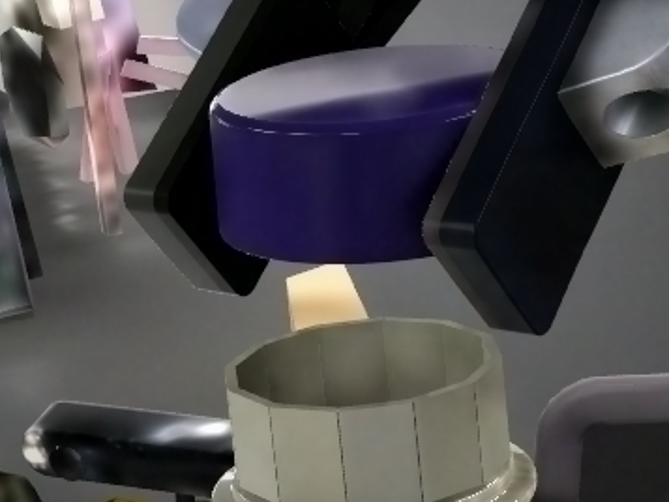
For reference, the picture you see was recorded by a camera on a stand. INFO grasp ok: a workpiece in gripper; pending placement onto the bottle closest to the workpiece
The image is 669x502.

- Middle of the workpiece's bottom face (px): (385, 216)
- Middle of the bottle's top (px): (362, 361)
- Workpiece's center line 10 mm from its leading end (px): (377, 137)
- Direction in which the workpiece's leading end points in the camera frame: [0.12, 0.95, 0.29]
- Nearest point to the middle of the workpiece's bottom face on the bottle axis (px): (346, 215)
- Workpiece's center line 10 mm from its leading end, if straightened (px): (377, 137)
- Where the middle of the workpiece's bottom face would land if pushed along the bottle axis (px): (400, 363)
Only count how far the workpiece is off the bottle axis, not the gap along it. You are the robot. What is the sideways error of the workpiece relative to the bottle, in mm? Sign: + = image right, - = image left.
+5 mm
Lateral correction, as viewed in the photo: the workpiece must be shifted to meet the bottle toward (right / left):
Left
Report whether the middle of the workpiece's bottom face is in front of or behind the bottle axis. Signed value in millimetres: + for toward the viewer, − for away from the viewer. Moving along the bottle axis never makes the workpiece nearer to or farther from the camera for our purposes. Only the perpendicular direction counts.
2
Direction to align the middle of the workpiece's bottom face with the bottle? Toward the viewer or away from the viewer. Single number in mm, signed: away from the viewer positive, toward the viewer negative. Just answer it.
2
